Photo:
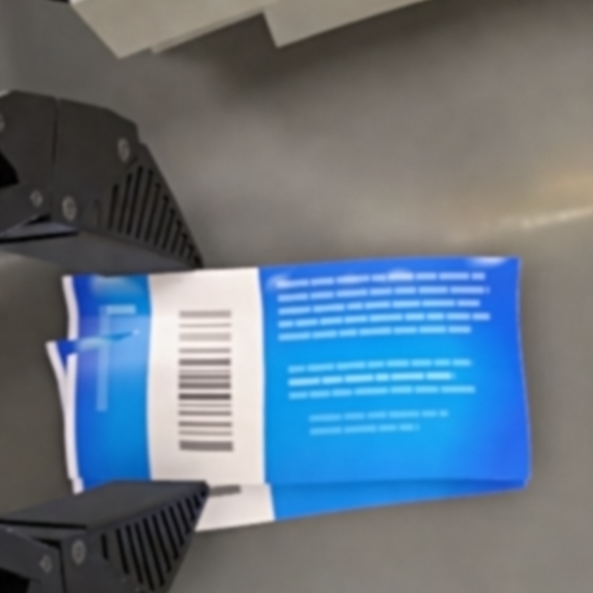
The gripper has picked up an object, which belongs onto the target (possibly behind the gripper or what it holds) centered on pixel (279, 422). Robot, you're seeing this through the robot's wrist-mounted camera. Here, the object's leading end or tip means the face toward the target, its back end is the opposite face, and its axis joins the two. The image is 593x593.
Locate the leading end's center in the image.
[280, 388]

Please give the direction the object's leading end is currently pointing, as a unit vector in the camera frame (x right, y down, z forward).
[0.03, 0.00, 1.00]

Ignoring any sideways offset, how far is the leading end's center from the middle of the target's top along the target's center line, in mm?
Can't tell exactly from nearly end-on: probably 0 to 10 mm. A look from the side would settle it.

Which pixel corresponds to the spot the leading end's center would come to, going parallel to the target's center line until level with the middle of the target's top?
[282, 387]

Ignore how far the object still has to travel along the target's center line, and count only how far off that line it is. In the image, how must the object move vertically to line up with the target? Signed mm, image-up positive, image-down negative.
-9.3 mm

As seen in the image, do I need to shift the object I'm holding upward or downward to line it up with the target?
downward

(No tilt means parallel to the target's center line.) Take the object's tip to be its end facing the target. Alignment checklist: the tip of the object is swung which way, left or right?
right
